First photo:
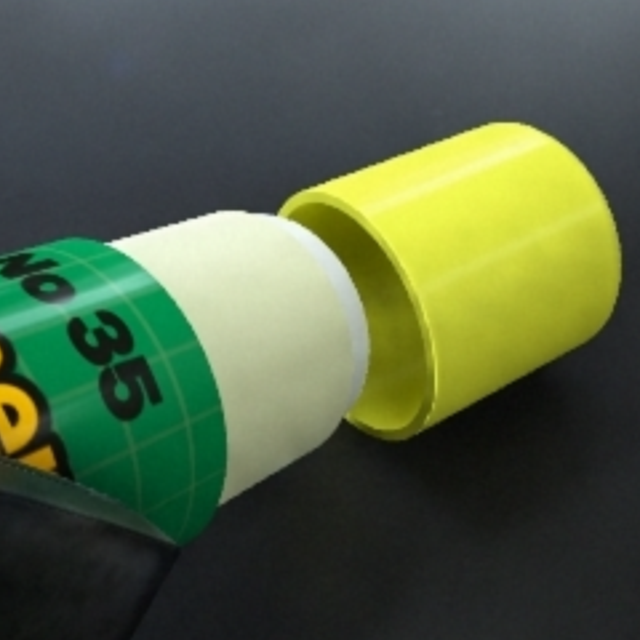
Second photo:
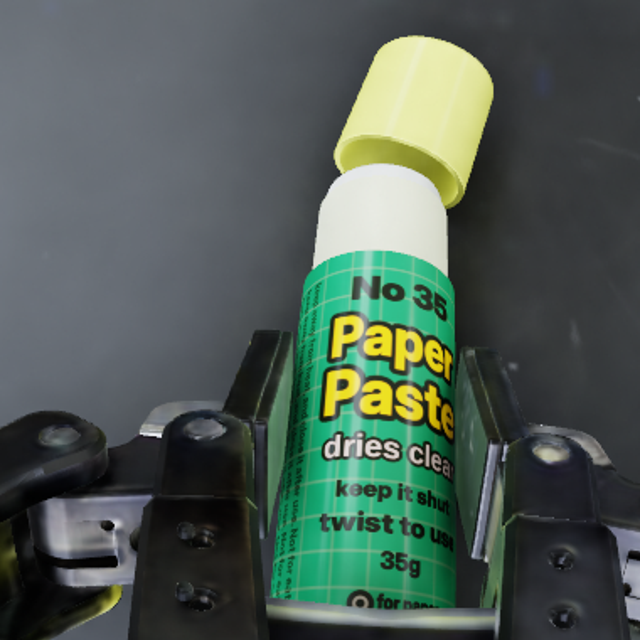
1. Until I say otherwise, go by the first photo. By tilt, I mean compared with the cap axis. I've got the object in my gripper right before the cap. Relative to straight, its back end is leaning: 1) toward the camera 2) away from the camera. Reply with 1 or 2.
1
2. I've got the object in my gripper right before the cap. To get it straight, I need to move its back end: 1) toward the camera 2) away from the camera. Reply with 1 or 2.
2
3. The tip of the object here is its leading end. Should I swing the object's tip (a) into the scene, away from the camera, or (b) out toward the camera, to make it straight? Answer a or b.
b
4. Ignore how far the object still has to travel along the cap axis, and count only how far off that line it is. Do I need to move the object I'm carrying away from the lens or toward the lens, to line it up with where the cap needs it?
I need to move it away from the lens.
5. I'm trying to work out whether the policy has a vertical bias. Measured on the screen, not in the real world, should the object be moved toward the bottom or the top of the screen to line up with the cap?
Bottom
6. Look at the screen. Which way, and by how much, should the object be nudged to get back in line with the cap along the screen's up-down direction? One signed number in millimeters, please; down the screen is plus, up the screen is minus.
+2.4 mm
